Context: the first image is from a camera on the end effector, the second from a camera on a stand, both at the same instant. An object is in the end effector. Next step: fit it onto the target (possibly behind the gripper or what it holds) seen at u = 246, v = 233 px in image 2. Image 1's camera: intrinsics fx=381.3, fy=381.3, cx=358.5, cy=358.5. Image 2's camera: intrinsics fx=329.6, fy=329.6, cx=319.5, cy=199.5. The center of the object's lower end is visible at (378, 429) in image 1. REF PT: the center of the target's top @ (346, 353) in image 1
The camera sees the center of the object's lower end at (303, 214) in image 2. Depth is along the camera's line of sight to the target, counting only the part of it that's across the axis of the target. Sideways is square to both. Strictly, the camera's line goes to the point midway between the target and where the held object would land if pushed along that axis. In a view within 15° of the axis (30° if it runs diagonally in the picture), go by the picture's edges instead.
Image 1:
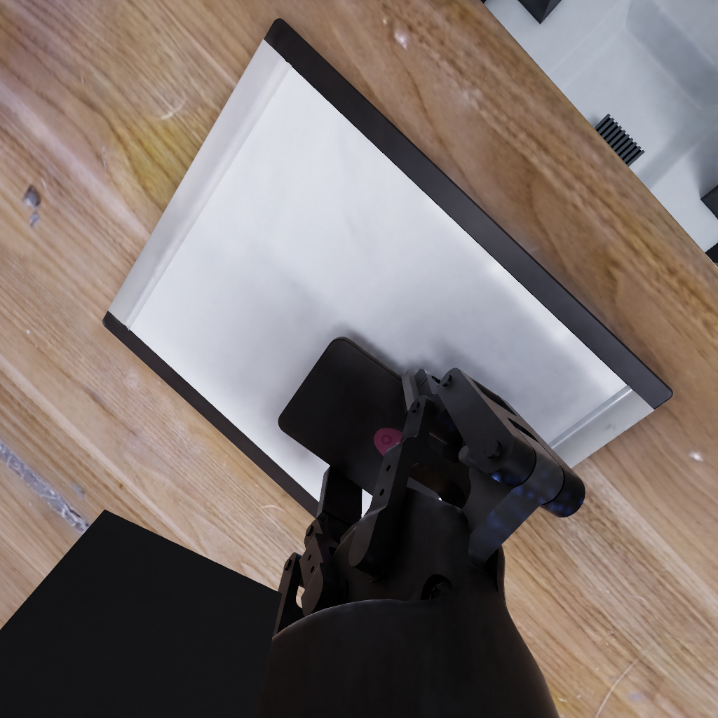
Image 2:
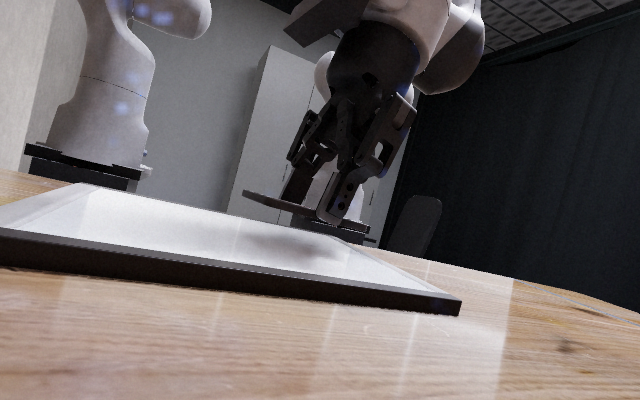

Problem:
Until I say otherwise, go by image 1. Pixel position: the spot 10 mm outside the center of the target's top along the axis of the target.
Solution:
(341, 357)
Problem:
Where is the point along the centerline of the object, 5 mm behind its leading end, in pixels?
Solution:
(377, 434)
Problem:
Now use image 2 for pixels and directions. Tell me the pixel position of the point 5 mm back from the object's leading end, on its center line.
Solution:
(305, 208)
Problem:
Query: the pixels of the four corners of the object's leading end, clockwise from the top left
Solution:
(238, 195), (328, 219), (368, 233), (267, 206)
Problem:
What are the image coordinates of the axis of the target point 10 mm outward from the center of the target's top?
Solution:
(249, 222)
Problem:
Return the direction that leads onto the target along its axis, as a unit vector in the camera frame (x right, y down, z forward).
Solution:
[-0.26, 0.97, 0.02]
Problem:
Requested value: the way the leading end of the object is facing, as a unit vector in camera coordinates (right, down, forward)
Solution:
[-0.28, 0.96, -0.02]
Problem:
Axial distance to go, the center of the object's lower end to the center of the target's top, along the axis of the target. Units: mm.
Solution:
28 mm
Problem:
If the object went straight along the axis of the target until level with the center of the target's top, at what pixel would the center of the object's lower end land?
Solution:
(295, 244)
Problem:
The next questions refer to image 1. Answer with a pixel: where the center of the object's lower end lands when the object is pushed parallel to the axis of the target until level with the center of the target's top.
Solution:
(386, 410)
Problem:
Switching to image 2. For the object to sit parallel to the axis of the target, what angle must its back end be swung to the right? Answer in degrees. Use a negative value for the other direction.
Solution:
-1
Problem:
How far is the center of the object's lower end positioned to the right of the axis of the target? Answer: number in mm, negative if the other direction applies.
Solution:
42
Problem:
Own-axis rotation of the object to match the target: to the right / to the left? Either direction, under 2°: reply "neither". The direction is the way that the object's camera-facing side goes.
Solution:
left
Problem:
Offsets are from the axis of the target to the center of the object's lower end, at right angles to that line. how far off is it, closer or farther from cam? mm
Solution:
farther, 5 mm
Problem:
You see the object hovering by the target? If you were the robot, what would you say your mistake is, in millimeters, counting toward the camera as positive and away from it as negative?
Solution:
-5 mm
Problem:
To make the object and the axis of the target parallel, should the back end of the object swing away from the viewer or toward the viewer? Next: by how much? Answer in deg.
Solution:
toward, 2°
